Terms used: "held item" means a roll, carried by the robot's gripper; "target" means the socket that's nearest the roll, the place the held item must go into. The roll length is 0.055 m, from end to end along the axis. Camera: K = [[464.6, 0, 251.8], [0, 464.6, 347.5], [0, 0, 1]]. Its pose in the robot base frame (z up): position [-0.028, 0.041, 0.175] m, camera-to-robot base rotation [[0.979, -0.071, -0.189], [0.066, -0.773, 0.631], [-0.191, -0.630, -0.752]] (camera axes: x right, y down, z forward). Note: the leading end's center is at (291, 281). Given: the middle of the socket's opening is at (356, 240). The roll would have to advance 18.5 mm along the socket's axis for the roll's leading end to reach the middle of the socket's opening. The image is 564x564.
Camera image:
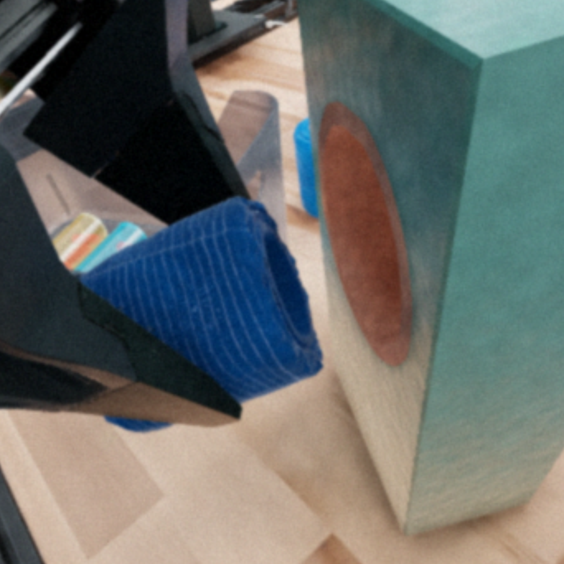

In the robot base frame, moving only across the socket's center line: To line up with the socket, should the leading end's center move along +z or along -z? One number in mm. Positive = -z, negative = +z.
-3
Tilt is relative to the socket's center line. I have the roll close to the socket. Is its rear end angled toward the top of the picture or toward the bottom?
Bottom
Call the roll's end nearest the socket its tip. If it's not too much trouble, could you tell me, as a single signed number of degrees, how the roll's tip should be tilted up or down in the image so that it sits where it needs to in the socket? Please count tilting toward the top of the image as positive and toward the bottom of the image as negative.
-6°
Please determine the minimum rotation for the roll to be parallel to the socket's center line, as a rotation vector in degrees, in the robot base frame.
[-4, 15, 8]
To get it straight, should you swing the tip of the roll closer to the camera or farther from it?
farther
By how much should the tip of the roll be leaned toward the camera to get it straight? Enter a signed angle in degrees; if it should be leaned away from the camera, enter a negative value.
-16°
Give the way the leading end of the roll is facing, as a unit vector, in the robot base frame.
[0.96, 0.11, 0.27]
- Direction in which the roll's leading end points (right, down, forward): [0.89, -0.32, -0.31]
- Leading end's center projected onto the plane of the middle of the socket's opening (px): (362, 260)
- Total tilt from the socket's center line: 18°
